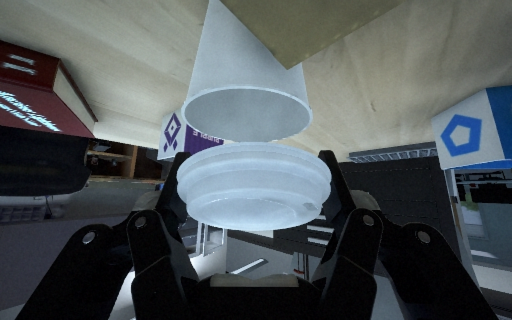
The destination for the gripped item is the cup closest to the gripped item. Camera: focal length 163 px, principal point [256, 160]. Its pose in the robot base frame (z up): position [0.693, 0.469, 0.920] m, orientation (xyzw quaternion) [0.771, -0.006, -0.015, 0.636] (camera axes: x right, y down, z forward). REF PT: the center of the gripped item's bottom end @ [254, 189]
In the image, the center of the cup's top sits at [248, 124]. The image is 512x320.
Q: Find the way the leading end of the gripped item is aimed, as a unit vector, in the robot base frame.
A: [-0.03, -0.41, -0.91]
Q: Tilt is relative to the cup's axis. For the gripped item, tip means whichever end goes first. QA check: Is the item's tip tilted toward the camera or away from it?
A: The tip is tilted 24° away from the camera.
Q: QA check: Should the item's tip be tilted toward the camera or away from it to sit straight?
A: The tip should be tilted 24° toward the camera.
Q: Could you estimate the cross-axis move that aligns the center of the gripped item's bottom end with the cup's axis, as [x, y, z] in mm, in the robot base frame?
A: [-4.5, 0.0, 0.0]
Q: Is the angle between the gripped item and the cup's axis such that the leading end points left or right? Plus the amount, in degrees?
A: 0 degrees
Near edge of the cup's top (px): [246, 85]
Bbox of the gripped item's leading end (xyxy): [177, 141, 330, 211]
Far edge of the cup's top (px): [248, 142]
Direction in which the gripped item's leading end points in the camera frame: [0.00, -0.82, 0.57]
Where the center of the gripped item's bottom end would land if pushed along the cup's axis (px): [255, 124]
